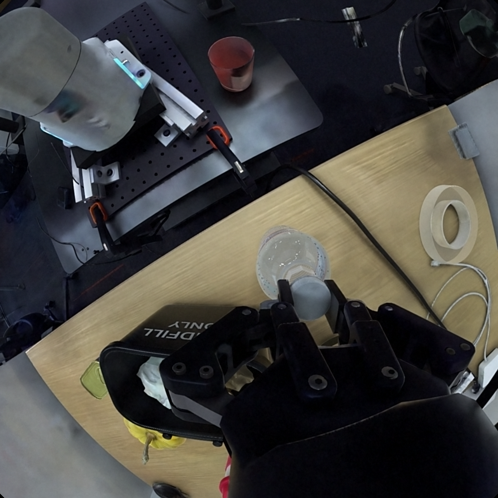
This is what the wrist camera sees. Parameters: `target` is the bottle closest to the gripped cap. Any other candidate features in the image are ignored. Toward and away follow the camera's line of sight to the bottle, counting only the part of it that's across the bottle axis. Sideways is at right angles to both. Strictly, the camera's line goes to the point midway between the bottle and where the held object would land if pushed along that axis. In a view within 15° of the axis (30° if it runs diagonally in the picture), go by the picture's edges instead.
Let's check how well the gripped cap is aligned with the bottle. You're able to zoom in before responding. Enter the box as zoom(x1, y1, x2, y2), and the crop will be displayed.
zoom(250, 240, 350, 340)
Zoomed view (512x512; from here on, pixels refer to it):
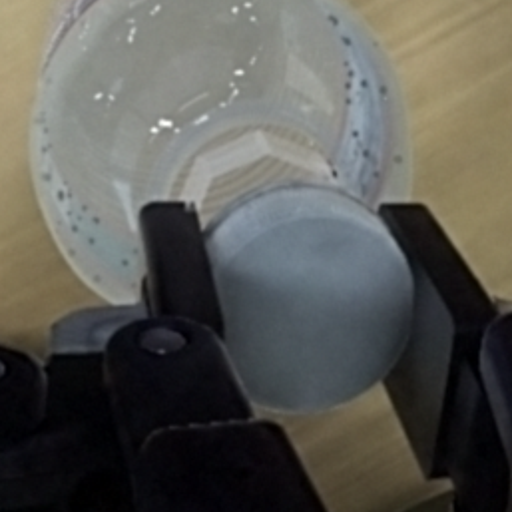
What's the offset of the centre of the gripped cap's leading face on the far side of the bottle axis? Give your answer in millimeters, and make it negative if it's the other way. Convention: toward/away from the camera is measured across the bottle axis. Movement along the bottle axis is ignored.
7.6
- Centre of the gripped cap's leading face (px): (292, 284)
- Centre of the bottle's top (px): (266, 230)
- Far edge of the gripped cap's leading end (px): (338, 370)
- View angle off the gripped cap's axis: 22°
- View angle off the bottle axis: 19°
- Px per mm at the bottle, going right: 7.7
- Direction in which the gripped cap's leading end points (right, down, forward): [0.05, -0.13, 0.99]
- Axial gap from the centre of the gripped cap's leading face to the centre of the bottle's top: 2.0 mm
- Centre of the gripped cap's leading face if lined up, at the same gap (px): (269, 235)
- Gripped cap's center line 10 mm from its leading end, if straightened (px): (306, 310)
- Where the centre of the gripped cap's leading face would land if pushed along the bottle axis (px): (290, 279)
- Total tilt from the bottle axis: 0°
